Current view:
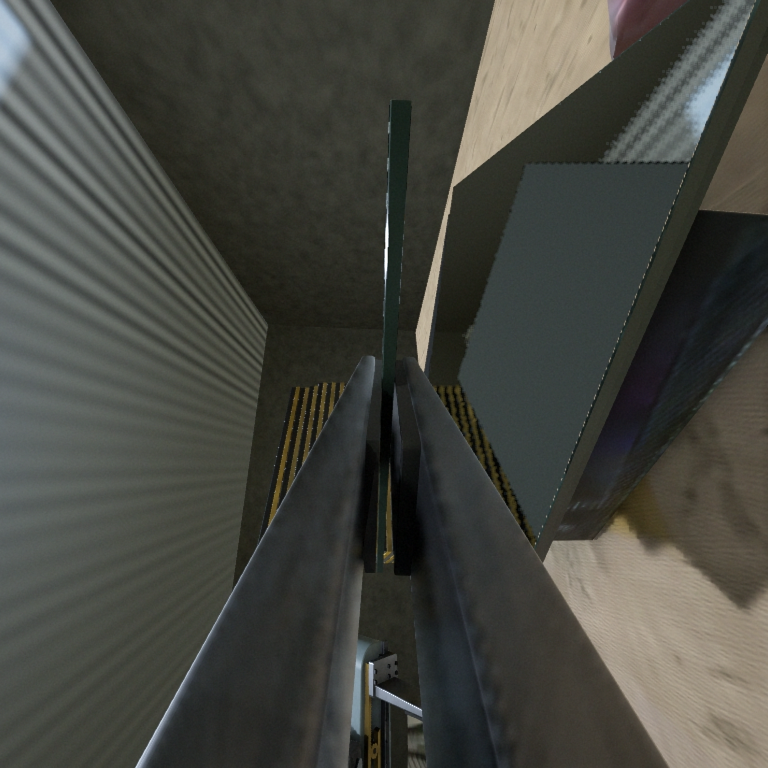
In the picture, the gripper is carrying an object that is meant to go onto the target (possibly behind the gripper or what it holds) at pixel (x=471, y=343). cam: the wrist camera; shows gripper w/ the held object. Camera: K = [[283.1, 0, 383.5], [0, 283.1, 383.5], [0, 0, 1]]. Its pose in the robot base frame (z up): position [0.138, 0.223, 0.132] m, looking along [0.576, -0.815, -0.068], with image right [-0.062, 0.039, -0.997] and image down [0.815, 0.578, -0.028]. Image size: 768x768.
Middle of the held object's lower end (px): (388, 341)
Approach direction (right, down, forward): [1.00, 0.03, 0.07]
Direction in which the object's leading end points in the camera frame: [1.00, 0.03, 0.01]
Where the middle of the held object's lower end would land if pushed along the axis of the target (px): (464, 344)
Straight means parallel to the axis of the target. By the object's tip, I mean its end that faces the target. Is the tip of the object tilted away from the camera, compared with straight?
No
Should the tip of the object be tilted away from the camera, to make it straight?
Yes
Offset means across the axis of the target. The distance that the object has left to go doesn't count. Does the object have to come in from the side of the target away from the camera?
Yes
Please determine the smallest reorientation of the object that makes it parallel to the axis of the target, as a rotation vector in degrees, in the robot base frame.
[-3, -2, 0]
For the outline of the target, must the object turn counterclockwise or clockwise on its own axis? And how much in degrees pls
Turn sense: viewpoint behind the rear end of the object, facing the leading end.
Counterclockwise, 13 deg
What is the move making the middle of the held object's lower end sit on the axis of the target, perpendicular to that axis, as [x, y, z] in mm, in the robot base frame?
[-5.1, 8.9, 0.0]
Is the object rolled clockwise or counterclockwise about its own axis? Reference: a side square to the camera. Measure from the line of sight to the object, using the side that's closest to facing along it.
Clockwise
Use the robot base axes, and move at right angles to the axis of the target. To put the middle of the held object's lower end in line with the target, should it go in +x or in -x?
-x
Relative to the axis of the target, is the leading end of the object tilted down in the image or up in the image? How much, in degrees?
0 deg
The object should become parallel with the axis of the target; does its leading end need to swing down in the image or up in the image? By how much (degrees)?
0 deg
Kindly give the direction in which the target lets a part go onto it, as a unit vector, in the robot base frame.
[0.00, 0.00, -1.00]
